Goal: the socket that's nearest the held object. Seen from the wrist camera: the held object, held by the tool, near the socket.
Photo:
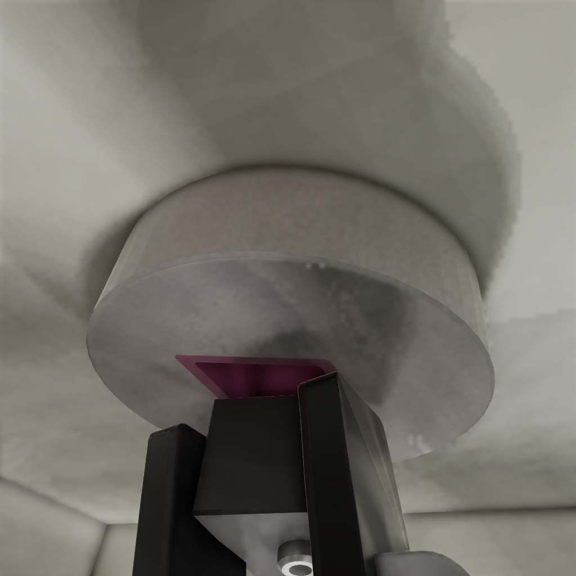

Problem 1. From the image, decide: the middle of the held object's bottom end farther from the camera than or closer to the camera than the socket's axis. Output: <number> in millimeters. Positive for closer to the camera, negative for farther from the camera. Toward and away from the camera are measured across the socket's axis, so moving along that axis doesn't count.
-1.2

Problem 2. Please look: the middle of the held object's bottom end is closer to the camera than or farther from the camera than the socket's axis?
farther

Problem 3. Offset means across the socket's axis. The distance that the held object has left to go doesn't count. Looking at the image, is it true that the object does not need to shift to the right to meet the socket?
Yes

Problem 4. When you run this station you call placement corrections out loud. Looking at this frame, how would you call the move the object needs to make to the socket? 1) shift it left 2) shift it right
1

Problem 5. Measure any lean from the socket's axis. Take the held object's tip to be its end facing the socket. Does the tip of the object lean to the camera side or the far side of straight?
It leans to the far side, by 14°.

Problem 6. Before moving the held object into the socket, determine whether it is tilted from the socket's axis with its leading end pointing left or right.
left
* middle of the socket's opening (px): (284, 393)
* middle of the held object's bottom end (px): (300, 428)
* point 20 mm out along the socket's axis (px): (271, 484)
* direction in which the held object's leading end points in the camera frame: [0.03, -0.58, 0.81]
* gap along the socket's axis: 7.1 mm
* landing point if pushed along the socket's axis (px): (303, 398)
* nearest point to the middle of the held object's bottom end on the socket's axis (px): (280, 423)
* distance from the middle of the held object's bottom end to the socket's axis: 4.6 mm
